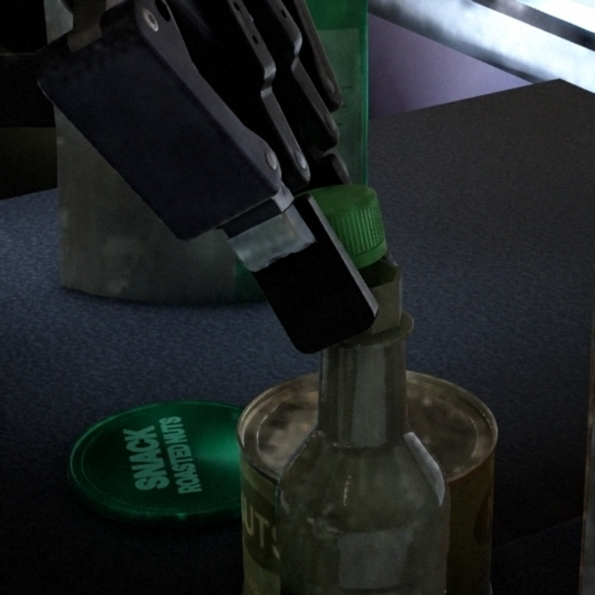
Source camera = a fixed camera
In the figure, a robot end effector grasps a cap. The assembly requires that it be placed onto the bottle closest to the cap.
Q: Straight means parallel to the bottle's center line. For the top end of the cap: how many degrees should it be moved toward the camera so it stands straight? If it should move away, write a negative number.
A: +5.9°
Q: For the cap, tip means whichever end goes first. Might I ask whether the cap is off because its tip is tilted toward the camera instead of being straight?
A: Yes
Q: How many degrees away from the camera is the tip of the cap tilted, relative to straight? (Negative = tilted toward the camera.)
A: -5.9°
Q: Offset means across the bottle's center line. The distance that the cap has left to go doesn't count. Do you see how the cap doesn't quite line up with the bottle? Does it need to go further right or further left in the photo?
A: It needs to go further right.
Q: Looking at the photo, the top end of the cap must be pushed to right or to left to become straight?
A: right
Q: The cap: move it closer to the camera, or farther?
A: Closer
